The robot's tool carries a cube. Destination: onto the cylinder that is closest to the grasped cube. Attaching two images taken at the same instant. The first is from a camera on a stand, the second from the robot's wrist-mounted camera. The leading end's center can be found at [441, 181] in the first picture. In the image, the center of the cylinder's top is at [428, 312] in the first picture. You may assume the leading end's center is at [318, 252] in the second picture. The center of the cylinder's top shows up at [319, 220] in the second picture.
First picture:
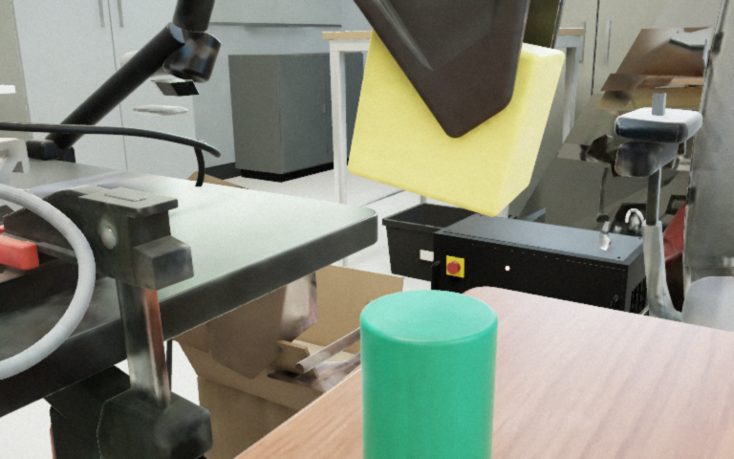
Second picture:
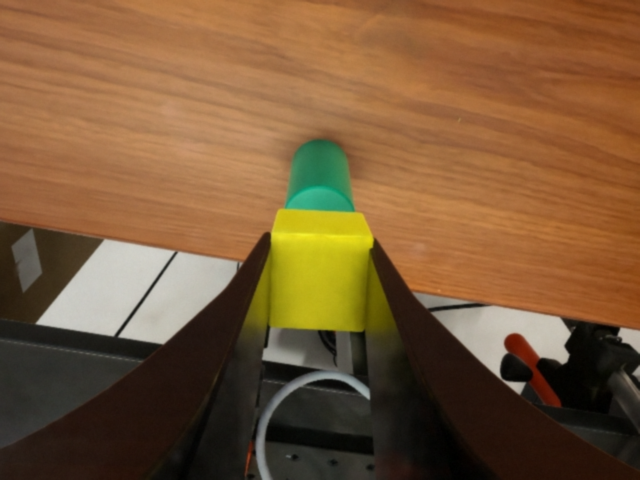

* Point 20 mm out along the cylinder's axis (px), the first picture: [429, 222]
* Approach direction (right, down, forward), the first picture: [0.02, 0.96, 0.27]
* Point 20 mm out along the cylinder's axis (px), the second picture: [319, 245]
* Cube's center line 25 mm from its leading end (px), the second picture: [318, 280]
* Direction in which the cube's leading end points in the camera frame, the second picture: [0.00, -0.30, 0.95]
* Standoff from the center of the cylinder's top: 28.7 mm
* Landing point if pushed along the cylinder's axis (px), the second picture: [318, 214]
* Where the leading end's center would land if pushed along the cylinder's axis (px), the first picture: [439, 313]

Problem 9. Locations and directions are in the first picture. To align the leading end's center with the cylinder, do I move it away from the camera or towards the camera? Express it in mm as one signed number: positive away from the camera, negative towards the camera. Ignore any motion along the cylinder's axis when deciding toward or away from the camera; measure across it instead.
+0.4

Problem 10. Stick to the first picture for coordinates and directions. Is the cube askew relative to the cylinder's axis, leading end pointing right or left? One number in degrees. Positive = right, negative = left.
-11.5

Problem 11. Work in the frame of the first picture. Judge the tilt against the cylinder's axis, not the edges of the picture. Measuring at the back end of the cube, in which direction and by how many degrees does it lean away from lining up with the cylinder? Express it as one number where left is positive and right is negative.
-11.5°

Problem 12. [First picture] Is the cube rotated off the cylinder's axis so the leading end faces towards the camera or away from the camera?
Away

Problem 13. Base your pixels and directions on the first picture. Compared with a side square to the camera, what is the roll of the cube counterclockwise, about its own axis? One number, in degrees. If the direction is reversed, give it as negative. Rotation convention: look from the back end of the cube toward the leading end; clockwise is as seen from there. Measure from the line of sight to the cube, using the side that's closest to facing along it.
-15.9
